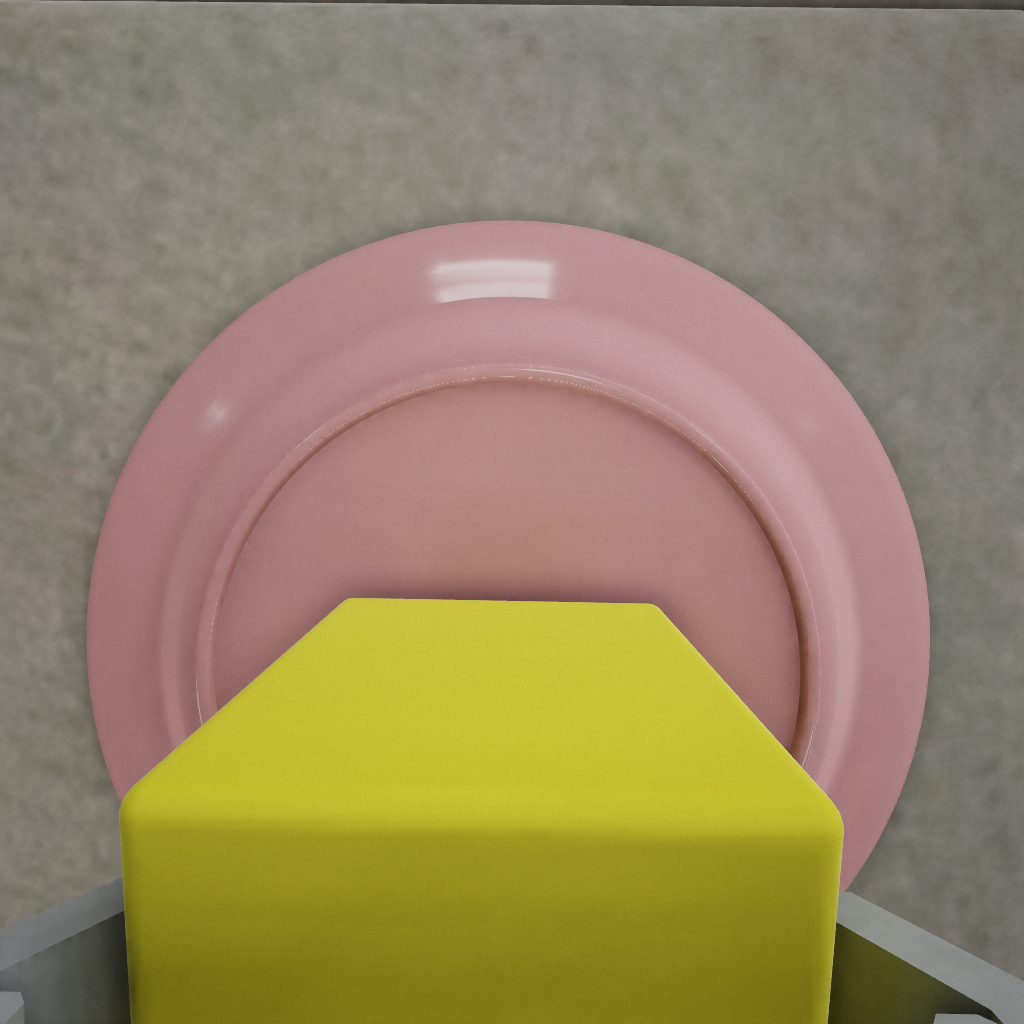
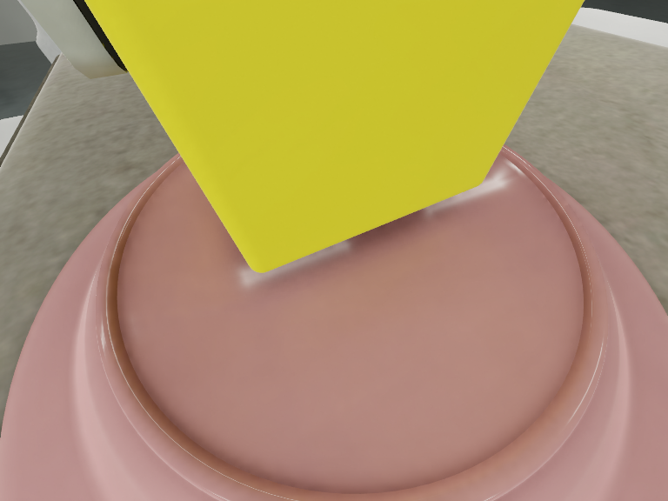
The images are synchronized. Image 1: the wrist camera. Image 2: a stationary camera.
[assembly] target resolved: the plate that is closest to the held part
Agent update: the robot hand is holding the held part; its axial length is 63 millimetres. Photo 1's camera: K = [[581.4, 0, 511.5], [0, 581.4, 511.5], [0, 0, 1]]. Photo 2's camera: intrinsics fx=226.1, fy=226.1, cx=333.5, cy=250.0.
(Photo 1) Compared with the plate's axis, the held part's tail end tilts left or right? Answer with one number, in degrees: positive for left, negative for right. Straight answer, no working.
0
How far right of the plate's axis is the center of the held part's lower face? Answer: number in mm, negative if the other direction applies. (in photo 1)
-1.2
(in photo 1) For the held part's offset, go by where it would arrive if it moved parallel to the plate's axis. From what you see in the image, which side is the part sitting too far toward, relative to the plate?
The left
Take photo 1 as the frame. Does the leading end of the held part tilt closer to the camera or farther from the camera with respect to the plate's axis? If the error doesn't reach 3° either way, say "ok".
closer
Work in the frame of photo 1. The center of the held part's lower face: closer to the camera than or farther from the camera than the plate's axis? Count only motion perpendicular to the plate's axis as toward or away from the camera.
farther
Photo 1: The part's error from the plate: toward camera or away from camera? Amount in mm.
Away from camera, 13.0 mm.
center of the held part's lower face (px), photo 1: [498, 751]
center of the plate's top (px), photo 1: [508, 676]
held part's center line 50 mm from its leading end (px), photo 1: [483, 996]
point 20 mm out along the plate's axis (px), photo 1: [507, 715]
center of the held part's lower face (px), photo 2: [328, 163]
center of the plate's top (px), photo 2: [343, 205]
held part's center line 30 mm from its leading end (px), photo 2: [318, 22]
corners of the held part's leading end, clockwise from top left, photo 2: [214, 145], [362, 107], [481, 188], [257, 280]
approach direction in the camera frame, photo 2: [0.02, 0.55, 0.83]
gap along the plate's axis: 4.9 mm
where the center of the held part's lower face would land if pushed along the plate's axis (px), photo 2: [329, 177]
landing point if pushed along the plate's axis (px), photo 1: [499, 740]
